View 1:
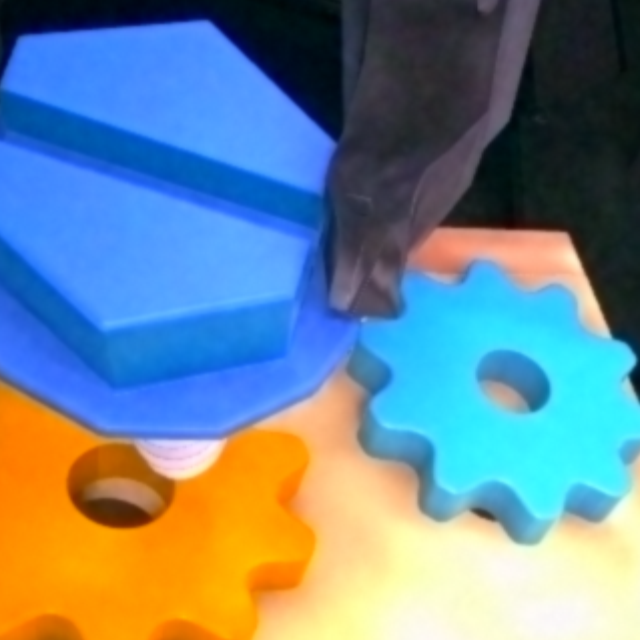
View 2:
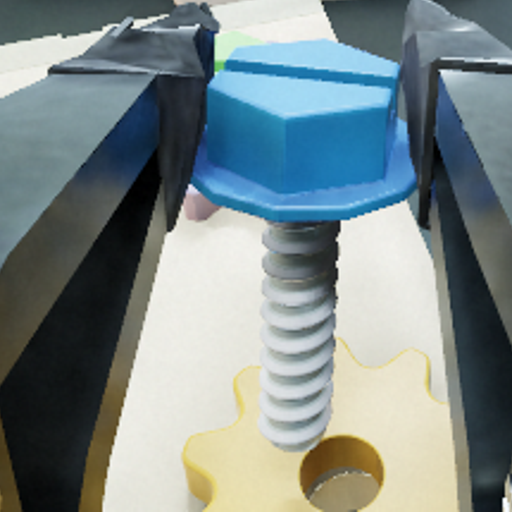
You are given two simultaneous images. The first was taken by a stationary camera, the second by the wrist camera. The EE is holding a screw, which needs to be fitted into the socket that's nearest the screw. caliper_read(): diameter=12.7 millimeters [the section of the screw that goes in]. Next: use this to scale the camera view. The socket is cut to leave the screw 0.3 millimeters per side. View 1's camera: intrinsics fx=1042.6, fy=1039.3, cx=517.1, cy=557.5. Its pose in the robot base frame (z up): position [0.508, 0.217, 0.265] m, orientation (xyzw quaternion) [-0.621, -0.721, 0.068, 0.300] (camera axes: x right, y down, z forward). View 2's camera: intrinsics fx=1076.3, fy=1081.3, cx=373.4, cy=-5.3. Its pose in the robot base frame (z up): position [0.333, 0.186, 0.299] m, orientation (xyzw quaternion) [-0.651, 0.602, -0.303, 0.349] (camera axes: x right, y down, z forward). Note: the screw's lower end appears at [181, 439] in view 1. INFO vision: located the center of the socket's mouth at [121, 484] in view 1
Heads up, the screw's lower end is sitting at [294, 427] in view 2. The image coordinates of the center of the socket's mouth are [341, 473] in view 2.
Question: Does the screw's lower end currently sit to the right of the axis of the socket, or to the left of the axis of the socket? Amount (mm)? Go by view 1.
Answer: 6.7 mm right

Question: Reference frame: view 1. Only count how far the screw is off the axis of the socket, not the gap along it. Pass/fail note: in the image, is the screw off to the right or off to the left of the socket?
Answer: Off to the right

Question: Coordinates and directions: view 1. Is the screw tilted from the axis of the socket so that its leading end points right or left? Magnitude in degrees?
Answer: 5 deg right

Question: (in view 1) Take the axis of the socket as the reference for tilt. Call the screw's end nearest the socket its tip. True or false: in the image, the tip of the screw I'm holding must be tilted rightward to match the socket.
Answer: False

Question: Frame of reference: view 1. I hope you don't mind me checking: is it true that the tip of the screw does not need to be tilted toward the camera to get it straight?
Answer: No

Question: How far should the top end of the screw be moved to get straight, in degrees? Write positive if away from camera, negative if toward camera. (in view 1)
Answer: +16°
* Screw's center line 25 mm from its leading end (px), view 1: [174, 360]
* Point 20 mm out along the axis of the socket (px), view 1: [128, 395]
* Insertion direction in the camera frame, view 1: [-0.35, 0.47, 0.81]
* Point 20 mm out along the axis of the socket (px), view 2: [335, 398]
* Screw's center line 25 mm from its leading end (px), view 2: [299, 288]
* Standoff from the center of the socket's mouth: 12.7 mm
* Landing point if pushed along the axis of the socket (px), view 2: [299, 474]
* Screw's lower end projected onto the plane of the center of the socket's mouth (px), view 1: [173, 492]
